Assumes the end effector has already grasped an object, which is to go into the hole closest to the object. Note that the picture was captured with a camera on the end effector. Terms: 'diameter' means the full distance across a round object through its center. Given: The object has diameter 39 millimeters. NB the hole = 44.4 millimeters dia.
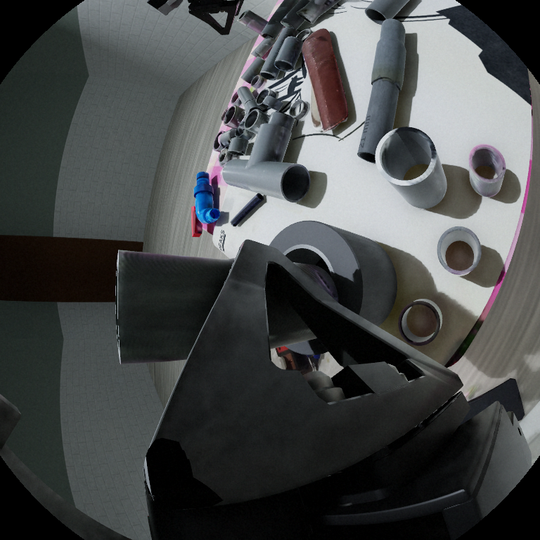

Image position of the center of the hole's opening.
[299, 288]

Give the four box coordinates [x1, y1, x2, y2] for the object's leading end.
[282, 264, 338, 338]

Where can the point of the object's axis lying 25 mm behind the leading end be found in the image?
[271, 304]

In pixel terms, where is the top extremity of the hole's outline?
[296, 248]

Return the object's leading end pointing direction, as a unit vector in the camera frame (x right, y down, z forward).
[0.76, 0.06, 0.65]

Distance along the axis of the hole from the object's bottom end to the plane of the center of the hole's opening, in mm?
3 mm

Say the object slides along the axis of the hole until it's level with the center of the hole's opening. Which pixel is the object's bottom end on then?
[311, 301]

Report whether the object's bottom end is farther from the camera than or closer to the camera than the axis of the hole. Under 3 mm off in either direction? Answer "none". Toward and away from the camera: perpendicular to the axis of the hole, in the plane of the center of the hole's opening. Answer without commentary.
closer

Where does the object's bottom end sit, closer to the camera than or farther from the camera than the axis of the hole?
closer

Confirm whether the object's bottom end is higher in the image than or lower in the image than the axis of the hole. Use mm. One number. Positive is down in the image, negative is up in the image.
+8

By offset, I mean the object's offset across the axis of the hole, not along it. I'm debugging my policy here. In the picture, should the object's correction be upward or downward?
Upward

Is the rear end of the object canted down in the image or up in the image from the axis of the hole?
up

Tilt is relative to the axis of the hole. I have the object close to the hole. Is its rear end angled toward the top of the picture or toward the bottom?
Top

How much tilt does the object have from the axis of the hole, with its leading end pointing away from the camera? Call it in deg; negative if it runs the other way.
-1
